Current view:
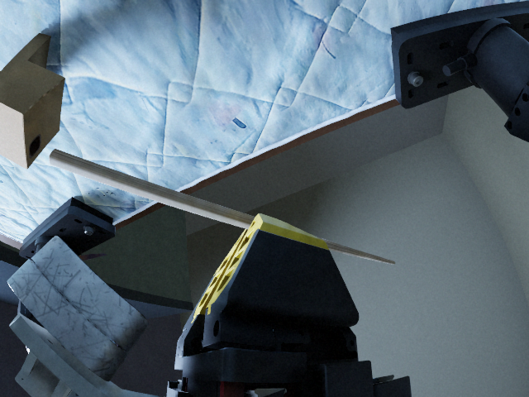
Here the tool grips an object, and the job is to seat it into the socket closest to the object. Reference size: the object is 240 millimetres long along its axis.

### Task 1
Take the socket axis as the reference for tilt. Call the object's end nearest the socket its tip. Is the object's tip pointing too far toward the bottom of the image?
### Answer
Yes
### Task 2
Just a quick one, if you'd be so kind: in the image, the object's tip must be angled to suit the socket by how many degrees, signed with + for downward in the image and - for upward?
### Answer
-5°
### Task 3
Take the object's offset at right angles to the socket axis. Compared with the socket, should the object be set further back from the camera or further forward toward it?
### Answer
Further back
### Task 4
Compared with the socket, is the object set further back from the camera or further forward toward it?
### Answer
Further forward
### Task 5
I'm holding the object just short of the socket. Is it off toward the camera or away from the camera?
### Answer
It's off toward the camera.
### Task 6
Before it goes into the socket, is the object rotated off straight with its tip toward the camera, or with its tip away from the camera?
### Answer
It's rotated with its tip away from the camera.
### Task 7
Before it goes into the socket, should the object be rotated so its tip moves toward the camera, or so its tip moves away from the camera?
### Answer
It should be rotated so its tip moves toward the camera.
